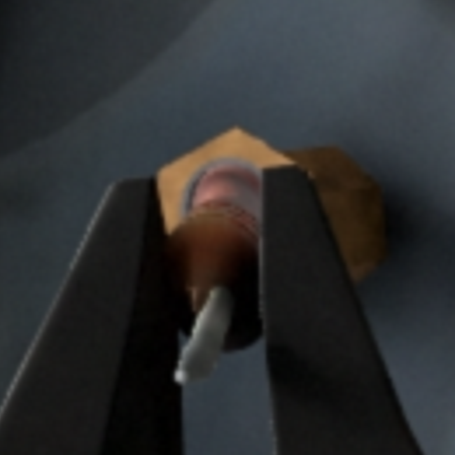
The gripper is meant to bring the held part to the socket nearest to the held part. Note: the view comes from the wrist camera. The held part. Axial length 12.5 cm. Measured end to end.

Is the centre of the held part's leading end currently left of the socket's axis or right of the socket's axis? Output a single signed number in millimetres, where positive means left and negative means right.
0.0

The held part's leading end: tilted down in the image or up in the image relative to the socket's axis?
Up

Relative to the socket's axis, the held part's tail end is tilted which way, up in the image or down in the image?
Down

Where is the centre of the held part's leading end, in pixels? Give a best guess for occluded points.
(235, 208)

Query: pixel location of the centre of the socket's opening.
(235, 217)

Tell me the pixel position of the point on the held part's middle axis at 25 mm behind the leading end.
(233, 222)

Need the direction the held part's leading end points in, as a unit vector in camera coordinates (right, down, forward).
[0.04, 0.18, 0.98]

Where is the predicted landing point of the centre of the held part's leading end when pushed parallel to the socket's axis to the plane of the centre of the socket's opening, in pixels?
(235, 219)

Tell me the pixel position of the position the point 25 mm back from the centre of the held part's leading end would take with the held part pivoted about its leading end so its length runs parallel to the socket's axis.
(235, 191)

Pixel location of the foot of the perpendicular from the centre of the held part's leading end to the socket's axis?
(235, 206)
